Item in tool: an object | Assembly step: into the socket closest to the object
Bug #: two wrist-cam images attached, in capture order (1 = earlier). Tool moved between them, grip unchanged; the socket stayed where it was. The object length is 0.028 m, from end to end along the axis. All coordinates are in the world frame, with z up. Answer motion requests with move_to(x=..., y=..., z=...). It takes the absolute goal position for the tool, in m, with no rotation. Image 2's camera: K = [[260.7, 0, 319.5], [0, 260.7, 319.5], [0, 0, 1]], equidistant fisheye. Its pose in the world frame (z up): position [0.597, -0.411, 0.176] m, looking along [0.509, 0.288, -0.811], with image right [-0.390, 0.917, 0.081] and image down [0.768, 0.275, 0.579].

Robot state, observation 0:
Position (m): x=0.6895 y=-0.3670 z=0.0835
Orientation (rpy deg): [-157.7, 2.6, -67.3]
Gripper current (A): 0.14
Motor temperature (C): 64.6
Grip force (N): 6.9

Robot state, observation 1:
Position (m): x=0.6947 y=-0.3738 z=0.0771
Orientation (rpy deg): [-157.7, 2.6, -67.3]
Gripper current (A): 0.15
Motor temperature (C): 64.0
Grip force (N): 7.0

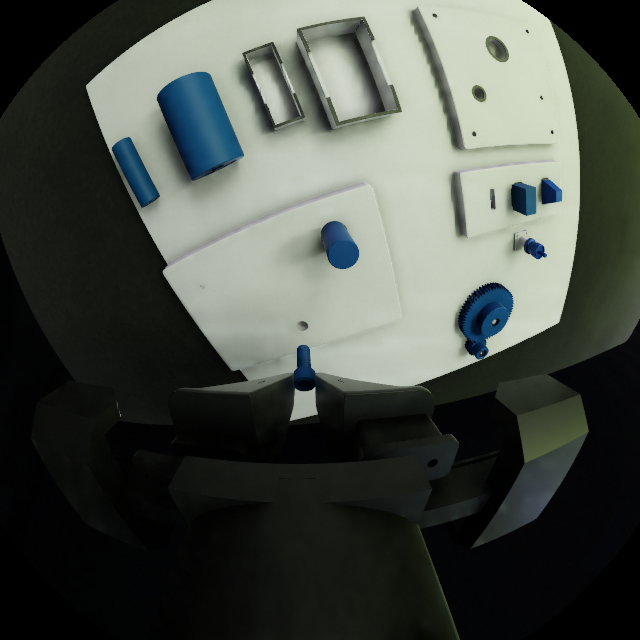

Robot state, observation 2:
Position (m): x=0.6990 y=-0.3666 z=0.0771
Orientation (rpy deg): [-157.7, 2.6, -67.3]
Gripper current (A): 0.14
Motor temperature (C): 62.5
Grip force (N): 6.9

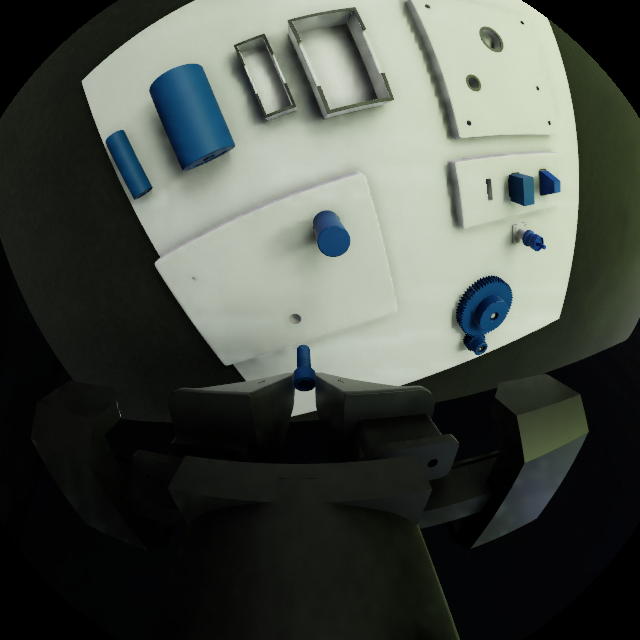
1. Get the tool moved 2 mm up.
move_to(x=0.6990, y=-0.3666, z=0.0791)
